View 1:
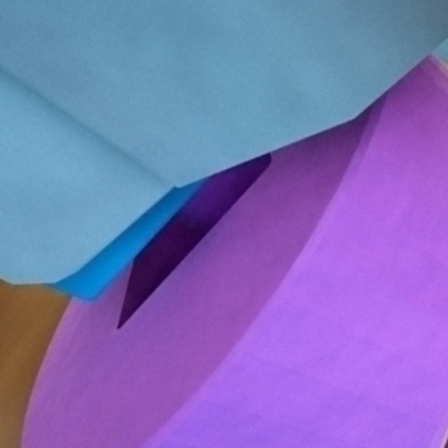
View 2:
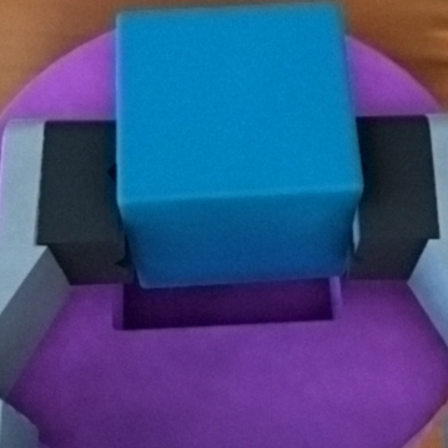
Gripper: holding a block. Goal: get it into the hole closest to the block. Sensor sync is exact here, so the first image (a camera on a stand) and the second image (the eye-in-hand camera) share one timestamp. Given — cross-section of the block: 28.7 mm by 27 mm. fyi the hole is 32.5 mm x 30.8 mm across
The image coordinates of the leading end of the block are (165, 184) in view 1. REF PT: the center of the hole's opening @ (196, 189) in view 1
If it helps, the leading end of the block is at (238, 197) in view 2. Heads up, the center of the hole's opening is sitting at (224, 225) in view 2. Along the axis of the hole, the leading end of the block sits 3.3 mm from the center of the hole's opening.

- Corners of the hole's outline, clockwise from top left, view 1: (254, 85), (272, 162), (116, 332), (147, 206)
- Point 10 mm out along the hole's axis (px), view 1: (133, 152)
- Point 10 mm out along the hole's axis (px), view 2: (222, 194)
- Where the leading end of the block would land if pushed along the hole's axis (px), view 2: (238, 207)
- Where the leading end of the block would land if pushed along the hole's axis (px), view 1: (185, 195)
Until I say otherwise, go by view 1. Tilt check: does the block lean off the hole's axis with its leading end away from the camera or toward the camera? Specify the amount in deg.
Away, 1 degree
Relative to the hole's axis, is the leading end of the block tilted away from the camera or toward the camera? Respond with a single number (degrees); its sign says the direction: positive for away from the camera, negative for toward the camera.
1
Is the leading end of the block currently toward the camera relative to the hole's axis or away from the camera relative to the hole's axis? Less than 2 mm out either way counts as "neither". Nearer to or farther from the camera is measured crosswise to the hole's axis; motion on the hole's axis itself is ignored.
Away
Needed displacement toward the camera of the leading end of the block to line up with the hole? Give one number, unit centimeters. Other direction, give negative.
0.3
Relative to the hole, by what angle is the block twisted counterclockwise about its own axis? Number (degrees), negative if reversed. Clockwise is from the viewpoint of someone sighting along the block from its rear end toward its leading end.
1
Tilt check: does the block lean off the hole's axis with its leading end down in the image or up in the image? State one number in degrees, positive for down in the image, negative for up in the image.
1
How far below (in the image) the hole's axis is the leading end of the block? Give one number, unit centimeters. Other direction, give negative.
0.2
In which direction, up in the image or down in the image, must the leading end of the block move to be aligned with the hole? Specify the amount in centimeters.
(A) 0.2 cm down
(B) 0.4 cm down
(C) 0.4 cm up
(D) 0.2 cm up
D
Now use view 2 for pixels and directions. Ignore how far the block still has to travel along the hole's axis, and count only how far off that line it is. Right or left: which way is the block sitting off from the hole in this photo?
right
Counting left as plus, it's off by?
-2 mm
